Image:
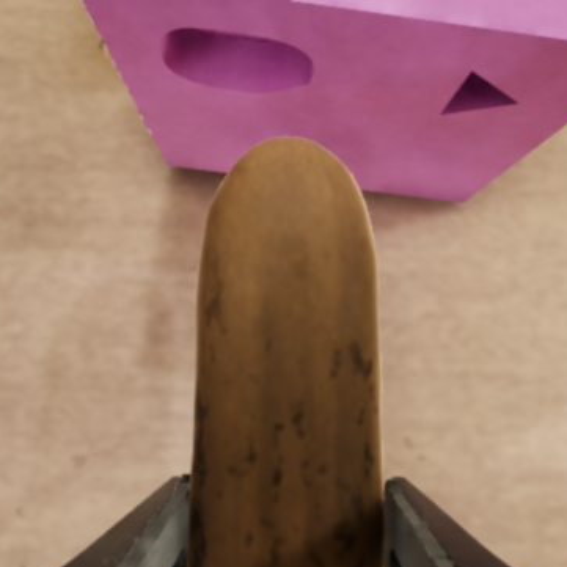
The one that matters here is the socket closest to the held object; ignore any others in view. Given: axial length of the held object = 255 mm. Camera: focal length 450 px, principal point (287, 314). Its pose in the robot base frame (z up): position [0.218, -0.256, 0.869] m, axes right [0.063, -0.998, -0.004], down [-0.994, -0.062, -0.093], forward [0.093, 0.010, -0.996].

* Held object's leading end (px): (289, 140)

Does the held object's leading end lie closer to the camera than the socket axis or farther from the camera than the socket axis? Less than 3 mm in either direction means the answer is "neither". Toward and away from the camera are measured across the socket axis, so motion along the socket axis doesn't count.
neither
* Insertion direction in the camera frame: [0.11, -0.99, 0.09]
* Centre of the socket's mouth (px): (238, 65)

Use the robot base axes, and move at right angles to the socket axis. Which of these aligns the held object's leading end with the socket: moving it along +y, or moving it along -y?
+y
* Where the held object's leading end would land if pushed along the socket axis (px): (296, 81)
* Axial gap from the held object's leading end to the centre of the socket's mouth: 1.38 cm

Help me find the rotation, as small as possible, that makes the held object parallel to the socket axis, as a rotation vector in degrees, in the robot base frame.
[0, -1, -6]
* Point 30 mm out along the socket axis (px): (221, 200)

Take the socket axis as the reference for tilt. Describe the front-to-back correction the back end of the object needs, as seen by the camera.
Leaning away from the camera

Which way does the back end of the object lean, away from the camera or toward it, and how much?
Toward the camera, 2 degrees.

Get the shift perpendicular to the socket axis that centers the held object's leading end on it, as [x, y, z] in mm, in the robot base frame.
[0.6, 12.7, 3.6]

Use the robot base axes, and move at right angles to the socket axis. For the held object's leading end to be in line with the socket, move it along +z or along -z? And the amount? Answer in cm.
0.36 cm +z

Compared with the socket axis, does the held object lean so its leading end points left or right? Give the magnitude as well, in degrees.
5° left
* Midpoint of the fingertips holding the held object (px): (288, 501)

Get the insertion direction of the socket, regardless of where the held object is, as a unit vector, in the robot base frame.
[1.00, -0.05, 0.00]
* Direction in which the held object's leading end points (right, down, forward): [0.01, -0.99, 0.12]
